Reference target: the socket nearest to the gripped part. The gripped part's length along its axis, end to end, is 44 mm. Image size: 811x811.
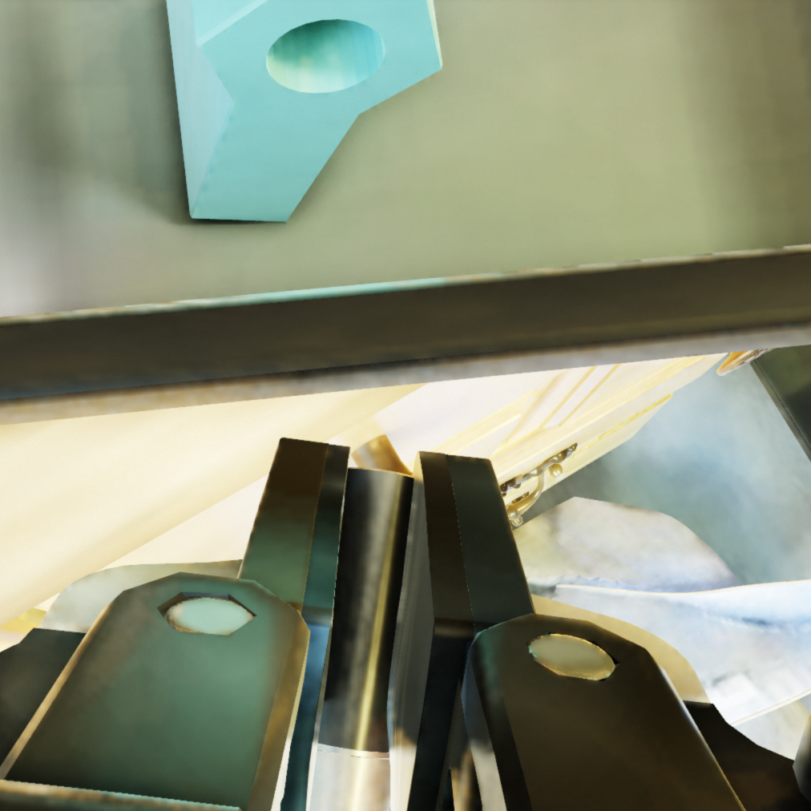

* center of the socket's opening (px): (325, 58)
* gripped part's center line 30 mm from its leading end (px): (339, 787)
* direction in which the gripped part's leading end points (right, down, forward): [0.13, -0.98, 0.12]
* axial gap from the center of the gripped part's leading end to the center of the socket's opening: 42.0 mm
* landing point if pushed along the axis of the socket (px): (329, 79)
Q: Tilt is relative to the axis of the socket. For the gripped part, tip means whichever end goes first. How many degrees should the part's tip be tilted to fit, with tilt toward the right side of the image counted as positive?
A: -15°
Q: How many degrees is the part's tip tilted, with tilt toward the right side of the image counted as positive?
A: 15°
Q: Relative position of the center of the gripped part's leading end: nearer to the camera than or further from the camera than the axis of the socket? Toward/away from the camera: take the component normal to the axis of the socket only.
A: further
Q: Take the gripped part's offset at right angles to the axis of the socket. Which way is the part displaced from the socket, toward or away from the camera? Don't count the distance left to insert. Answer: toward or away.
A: away
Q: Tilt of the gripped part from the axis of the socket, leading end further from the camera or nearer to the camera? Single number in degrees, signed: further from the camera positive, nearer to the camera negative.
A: -1
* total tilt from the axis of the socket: 15 degrees
